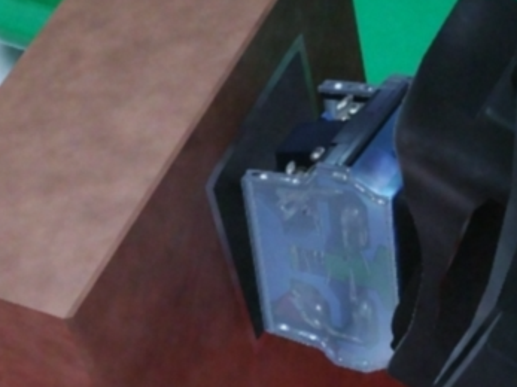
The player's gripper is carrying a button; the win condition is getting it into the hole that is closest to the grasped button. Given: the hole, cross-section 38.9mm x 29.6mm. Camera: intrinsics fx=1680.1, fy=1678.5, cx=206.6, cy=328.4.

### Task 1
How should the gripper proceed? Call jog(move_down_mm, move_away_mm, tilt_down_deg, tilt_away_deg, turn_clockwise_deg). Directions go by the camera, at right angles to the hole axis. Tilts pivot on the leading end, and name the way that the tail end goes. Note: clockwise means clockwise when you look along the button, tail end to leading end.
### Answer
jog(-0.2, -0.6, 3, 2, -13)
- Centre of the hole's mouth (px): (277, 199)
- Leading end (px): (294, 205)
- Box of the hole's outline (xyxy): [211, 46, 333, 343]
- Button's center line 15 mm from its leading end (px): (380, 223)
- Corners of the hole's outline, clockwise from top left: (299, 46), (333, 211), (257, 343), (211, 186)
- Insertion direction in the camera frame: [-0.87, -0.27, 0.41]
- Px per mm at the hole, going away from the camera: 2.5
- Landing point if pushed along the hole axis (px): (278, 201)
